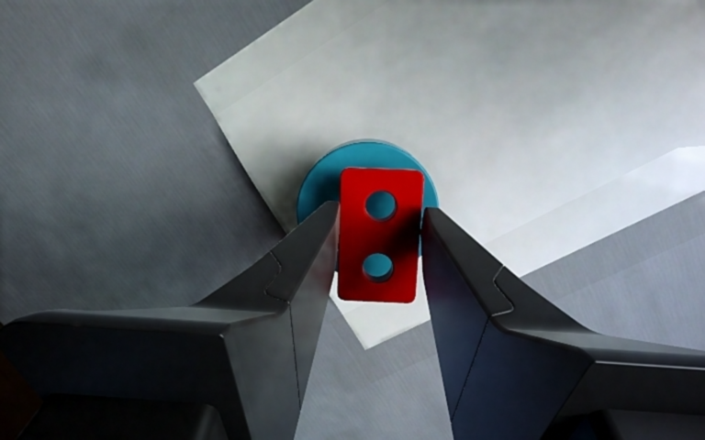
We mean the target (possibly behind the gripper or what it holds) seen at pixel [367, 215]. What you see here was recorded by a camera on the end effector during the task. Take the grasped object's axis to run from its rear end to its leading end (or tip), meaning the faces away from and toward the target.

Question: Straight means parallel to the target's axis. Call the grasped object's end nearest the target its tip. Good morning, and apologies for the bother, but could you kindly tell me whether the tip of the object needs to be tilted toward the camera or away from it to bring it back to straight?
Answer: Toward
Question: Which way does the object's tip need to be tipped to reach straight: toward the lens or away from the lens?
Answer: Toward the lens, by 7°.
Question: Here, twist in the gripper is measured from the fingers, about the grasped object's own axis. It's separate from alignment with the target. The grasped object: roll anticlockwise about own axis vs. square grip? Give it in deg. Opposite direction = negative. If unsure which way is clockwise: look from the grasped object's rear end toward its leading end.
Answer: 1
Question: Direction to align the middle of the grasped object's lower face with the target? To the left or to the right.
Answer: left
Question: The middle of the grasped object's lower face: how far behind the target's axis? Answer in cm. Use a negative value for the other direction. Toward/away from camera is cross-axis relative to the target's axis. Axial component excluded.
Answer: 0.32
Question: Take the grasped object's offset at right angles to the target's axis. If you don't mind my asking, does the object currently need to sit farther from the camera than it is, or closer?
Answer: closer
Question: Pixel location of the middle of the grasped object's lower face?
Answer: (378, 233)
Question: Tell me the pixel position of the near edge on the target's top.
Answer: (361, 142)
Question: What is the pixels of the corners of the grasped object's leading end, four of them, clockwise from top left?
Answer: (341, 166), (421, 169), (412, 295), (338, 292)
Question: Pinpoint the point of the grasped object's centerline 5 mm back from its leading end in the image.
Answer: (378, 236)
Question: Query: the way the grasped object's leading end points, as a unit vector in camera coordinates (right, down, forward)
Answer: [0.03, -0.19, 0.98]
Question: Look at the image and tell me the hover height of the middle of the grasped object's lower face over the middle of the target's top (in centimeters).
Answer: 1.11 cm
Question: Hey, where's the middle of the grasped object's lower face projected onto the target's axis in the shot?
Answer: (367, 224)
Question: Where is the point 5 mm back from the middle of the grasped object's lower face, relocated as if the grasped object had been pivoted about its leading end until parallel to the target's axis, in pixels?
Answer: (378, 238)
